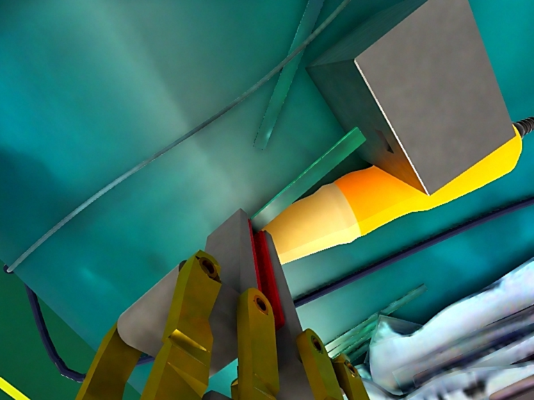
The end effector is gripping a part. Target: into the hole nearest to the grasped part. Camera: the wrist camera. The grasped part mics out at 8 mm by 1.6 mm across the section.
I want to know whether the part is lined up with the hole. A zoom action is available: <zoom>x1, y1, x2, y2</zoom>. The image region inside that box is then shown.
<zoom>300, 60, 440, 200</zoom>
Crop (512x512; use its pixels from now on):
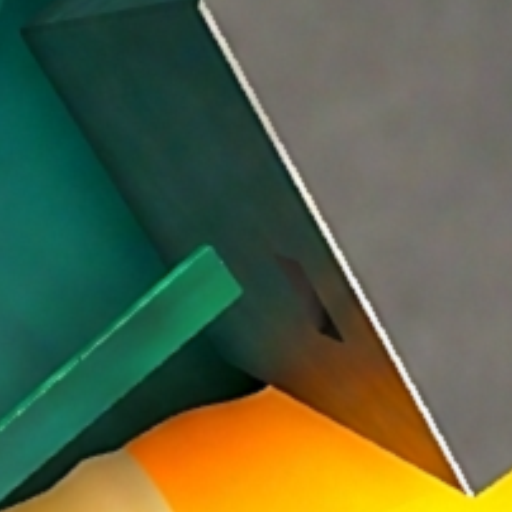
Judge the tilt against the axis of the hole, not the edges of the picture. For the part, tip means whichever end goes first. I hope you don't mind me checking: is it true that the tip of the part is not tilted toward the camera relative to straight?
No
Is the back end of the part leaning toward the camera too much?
No
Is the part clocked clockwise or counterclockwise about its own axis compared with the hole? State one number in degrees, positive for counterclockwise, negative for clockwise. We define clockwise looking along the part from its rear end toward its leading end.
-5
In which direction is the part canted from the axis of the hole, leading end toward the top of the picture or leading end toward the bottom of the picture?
Up
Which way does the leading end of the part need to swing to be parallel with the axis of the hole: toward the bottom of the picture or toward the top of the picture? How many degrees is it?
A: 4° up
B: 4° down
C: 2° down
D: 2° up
B
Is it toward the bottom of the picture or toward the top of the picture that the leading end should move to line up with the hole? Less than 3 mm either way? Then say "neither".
Down
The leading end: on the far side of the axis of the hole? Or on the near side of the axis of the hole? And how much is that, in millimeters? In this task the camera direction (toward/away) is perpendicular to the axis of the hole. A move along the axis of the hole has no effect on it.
9 mm to the near side
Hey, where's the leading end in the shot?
[224, 267]
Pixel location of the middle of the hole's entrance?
[308, 298]
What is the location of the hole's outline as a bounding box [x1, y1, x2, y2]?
[272, 252, 345, 344]
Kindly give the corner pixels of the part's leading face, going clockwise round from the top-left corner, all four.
[204, 241], [210, 244], [244, 292], [238, 288]
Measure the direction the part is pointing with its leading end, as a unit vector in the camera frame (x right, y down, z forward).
[0.74, -0.65, -0.20]
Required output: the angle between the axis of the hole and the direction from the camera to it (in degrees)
74
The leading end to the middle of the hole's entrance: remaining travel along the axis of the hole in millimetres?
8 mm
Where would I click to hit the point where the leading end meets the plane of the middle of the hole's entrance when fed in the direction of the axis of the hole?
[280, 225]
